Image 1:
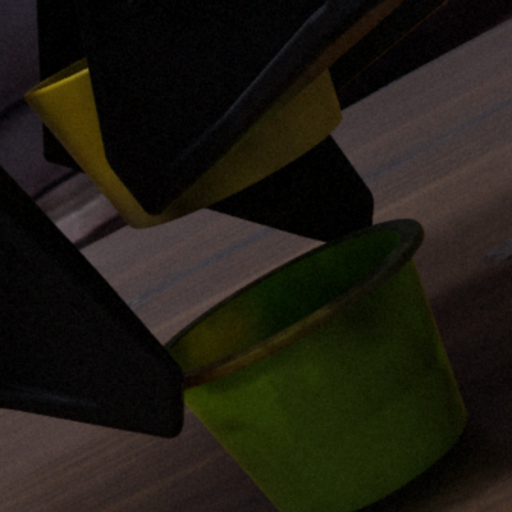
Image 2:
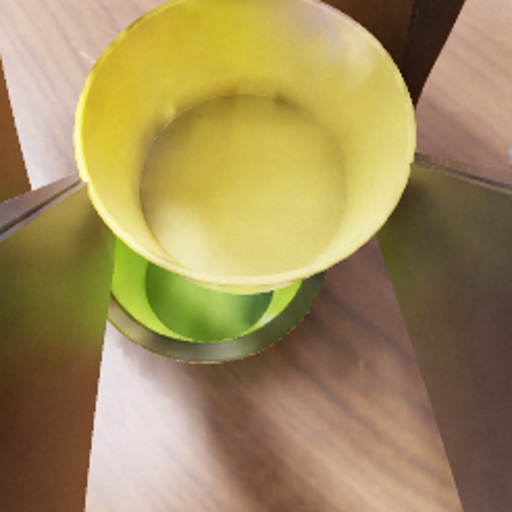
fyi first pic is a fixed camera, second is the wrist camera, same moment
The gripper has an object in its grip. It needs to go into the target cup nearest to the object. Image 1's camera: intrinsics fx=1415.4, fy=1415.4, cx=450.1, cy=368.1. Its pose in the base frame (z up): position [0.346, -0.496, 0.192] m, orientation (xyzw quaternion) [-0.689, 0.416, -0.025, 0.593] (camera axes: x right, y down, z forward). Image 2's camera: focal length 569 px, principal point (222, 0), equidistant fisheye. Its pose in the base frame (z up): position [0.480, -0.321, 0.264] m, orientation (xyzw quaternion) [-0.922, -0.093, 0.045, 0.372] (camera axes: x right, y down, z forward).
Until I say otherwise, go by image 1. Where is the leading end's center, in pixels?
(236, 170)

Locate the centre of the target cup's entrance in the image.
(279, 297)

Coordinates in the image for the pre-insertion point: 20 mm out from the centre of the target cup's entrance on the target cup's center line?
(222, 199)

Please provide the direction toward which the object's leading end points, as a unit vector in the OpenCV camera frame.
[0.43, 0.84, 0.34]

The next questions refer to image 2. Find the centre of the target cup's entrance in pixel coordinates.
(204, 238)

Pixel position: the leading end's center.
(243, 185)

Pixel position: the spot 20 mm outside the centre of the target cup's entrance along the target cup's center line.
(199, 203)

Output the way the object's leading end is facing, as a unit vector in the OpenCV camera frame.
[0.02, 0.66, 0.75]

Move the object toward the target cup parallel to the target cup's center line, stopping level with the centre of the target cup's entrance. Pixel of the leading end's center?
(242, 227)

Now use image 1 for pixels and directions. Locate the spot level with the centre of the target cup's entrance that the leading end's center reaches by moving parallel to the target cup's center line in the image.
(298, 277)

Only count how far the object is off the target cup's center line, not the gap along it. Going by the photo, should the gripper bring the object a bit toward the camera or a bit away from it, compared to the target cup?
A bit toward the camera, 7.6 mm.

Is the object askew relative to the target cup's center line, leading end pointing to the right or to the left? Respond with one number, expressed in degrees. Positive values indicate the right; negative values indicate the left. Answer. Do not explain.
-1

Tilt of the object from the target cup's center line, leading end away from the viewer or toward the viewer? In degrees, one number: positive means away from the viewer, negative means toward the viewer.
+3

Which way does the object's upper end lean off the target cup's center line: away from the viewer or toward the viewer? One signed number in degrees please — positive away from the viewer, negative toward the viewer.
-3

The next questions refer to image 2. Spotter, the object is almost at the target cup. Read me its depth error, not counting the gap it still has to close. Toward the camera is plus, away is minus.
-2.4 mm

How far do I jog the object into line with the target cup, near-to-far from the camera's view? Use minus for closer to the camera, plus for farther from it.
-2.4 mm
